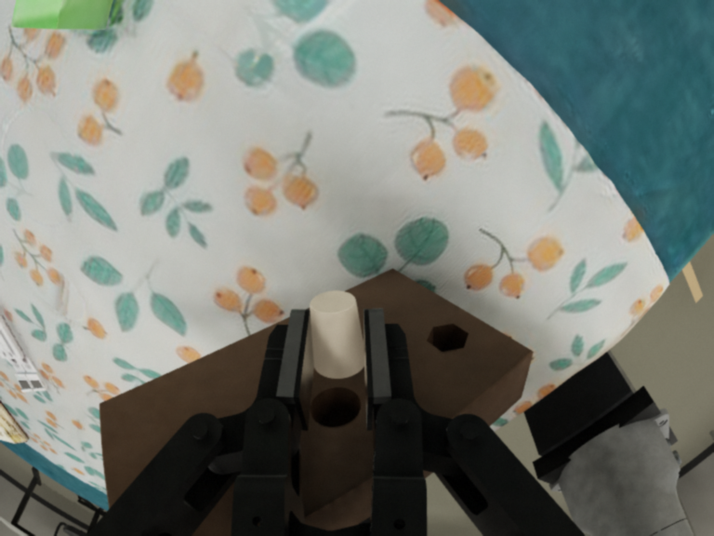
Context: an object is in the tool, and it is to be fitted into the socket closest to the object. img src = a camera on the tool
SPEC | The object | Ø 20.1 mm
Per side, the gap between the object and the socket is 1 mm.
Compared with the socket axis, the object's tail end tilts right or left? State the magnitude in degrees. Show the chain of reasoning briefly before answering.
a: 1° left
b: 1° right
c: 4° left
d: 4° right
Leading end at x=339, y=361
20 mm back along its center line: x=334, y=317
If it were straight, that would be at x=330, y=320
The difference has a component of 4.4 px right
At about 2.87 px/mm, that's 4.4 / 2.87 = 1.5 mm
Its tail end leans asin(1.5 / 20) = 4° that way, so its leading end points left
Final answer: d
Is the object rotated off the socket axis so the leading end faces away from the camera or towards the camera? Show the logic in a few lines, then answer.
If it were straight, the object would be seen about 46° from end-on
It's seen about 50° from end-on
Its tail end leans 50 - 46 = 4° away from the camera, so its leading end points towards the camera
Final answer: Towards
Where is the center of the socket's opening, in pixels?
x=335, y=406
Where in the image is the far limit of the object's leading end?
x=335, y=346
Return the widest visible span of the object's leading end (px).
53
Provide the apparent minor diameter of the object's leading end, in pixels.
34
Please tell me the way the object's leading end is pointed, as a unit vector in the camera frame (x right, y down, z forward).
[0.07, 0.90, 0.43]
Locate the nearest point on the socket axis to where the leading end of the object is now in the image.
x=323, y=363
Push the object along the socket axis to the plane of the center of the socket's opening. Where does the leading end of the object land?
x=349, y=405
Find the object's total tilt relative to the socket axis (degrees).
6
